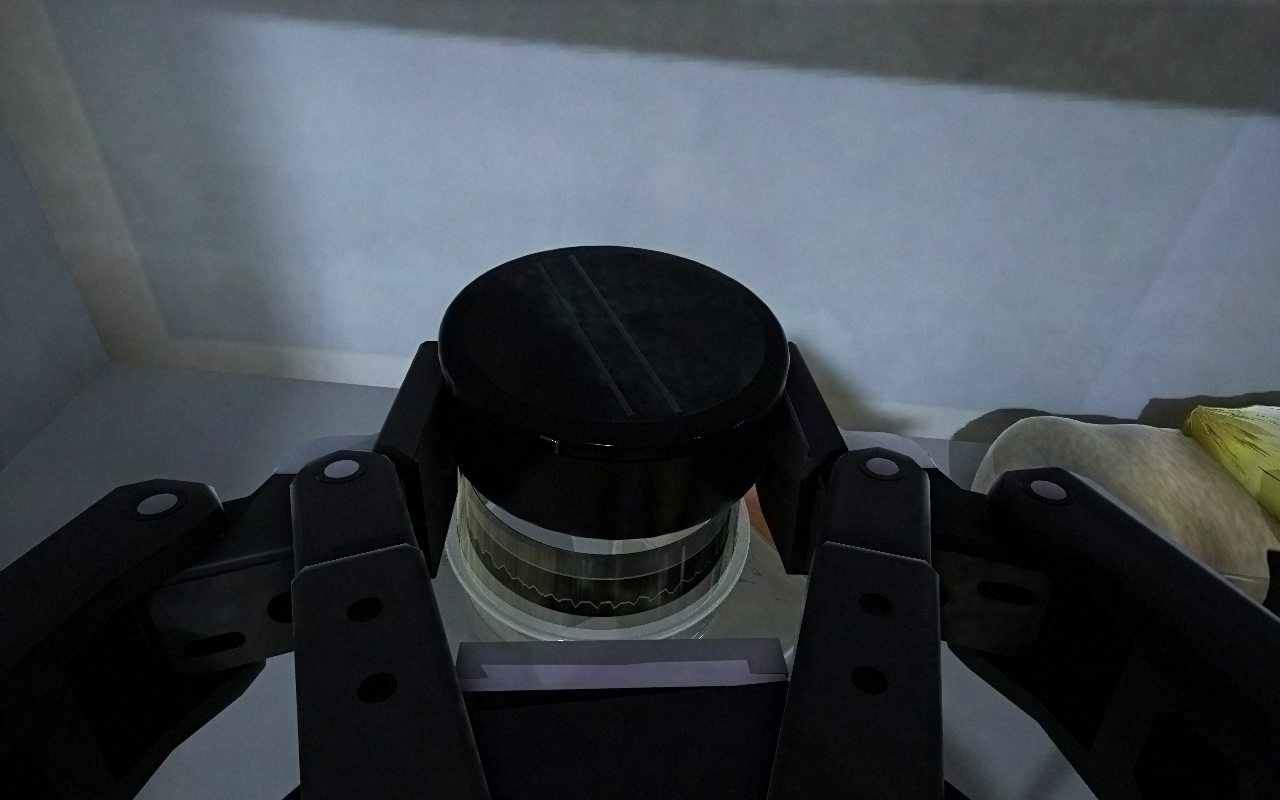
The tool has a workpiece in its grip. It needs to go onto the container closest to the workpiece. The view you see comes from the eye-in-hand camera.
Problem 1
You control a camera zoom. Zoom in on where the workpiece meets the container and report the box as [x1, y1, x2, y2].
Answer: [220, 160, 820, 760]
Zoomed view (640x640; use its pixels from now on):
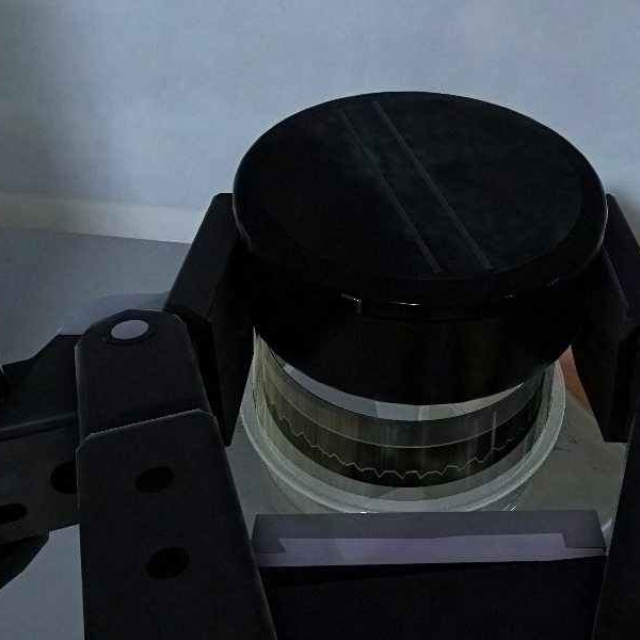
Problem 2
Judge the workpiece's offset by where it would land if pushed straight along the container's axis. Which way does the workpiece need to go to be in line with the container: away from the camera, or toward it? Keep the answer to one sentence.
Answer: It needs to go toward the camera.
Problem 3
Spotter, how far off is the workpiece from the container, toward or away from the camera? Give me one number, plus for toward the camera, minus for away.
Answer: -4.2 mm
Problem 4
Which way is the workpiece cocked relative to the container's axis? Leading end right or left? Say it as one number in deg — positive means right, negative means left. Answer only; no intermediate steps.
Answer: 0
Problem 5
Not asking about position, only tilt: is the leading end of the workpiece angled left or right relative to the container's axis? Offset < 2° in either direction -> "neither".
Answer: neither
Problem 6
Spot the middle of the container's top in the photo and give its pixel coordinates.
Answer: (409, 307)
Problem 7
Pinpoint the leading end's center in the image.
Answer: (416, 276)
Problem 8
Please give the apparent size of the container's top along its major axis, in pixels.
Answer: 308 px
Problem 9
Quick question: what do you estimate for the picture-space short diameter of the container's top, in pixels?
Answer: 212 px
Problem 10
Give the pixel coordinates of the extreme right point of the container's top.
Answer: (561, 317)
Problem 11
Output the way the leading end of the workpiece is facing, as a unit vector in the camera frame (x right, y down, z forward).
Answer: [-0.07, 0.77, 0.63]
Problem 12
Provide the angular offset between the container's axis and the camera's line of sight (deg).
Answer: 47°
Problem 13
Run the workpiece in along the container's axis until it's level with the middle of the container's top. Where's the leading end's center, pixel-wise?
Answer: (415, 290)
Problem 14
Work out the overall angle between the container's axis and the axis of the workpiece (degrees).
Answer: 0°
